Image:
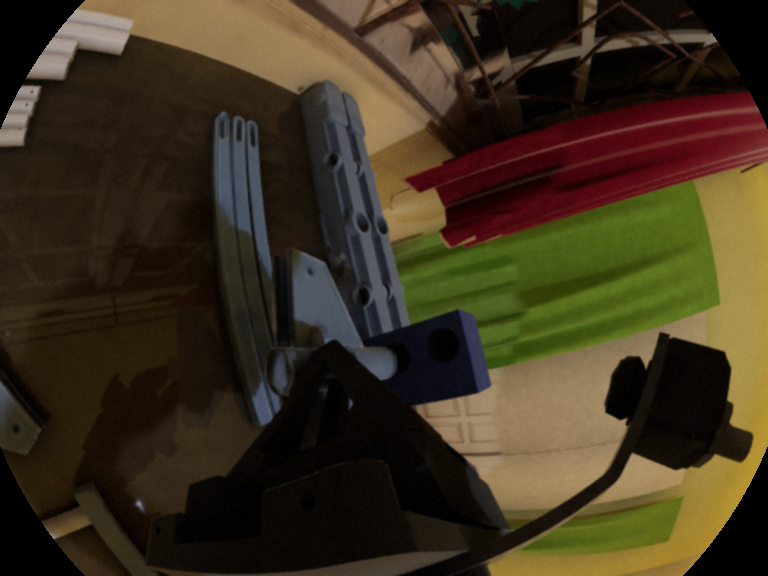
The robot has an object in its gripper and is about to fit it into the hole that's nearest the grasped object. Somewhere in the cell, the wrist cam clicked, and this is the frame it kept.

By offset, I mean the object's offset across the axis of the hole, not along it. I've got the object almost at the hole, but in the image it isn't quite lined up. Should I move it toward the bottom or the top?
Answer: top
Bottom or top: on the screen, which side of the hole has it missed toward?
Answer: bottom
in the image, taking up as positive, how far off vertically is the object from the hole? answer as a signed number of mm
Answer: -3.6 mm
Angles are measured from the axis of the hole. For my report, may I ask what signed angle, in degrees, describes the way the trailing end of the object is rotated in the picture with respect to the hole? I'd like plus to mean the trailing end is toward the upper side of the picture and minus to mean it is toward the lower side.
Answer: -3°
